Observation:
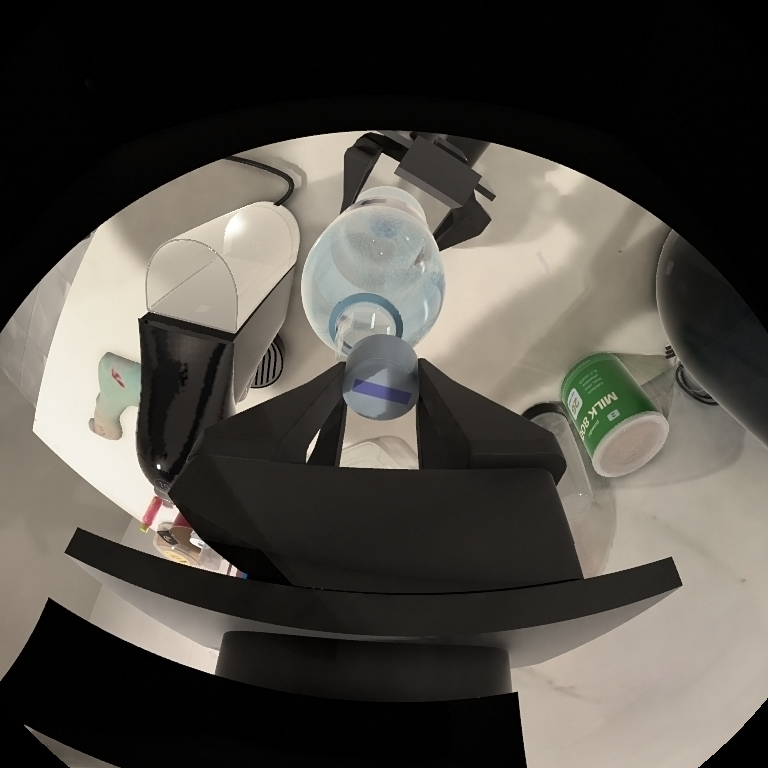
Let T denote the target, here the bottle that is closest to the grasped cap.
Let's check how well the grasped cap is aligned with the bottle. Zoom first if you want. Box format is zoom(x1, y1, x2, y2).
zoom(310, 290, 460, 440)
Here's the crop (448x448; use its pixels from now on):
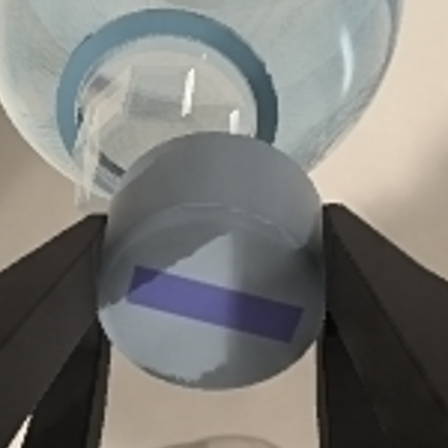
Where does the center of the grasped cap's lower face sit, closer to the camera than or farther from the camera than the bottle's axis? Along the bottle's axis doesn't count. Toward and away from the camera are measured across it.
farther
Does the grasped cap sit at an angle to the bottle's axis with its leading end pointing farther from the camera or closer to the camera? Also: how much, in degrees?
1 deg farther
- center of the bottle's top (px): (153, 183)
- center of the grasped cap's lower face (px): (216, 228)
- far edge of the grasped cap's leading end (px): (203, 313)
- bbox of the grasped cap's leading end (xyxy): [108, 132, 324, 314]
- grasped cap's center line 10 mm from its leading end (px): (212, 272)
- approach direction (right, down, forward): [0.04, -0.60, 0.80]
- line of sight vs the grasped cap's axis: 33 deg
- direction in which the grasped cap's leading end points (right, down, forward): [0.04, -0.58, 0.81]
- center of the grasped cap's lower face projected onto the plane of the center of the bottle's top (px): (217, 216)
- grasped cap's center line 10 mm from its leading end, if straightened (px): (212, 273)
